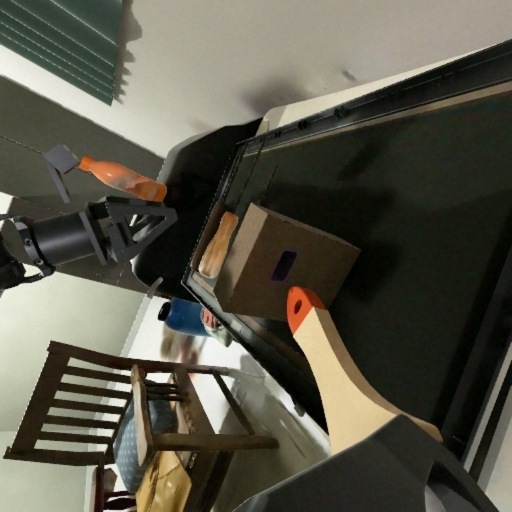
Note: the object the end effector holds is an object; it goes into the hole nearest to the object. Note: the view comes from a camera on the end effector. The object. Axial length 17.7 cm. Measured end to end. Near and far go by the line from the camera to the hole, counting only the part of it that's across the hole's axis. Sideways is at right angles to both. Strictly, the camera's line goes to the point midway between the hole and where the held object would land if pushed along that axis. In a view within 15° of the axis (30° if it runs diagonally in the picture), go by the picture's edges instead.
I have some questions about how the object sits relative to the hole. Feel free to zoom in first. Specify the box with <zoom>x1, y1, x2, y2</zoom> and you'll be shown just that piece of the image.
<zoom>230, 200, 410, 380</zoom>
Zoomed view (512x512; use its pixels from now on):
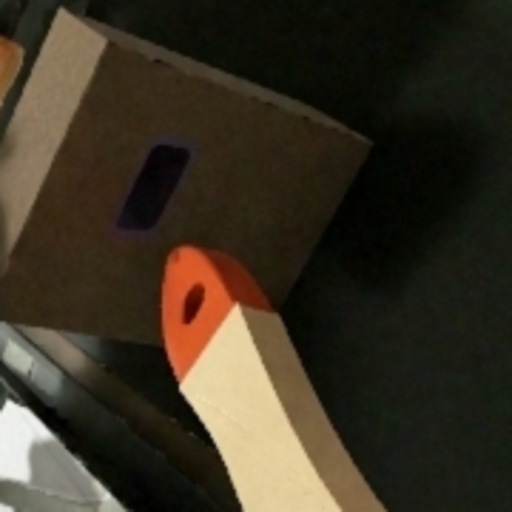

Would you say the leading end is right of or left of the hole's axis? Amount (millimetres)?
Left, 6.0 mm

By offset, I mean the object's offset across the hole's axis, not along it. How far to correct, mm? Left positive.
-6.0 mm

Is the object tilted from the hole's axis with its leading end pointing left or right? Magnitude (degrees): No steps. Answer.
Right, 10.5 degrees

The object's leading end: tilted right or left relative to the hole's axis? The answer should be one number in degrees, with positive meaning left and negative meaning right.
-10.5

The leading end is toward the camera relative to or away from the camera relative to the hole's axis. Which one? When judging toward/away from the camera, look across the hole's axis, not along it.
Away

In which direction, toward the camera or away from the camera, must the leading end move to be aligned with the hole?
Toward

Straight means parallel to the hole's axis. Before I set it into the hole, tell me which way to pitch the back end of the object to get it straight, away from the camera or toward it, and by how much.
Away from the camera by 12.7°

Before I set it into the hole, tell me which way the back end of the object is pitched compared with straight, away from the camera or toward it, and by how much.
Toward the camera by 12.7°
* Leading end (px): [184, 256]
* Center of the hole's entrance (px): [153, 189]
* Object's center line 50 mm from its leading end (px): [253, 408]
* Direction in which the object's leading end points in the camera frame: [-0.11, -0.41, 0.91]
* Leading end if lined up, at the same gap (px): [193, 227]
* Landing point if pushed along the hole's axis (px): [146, 216]
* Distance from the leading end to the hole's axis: 7.6 mm
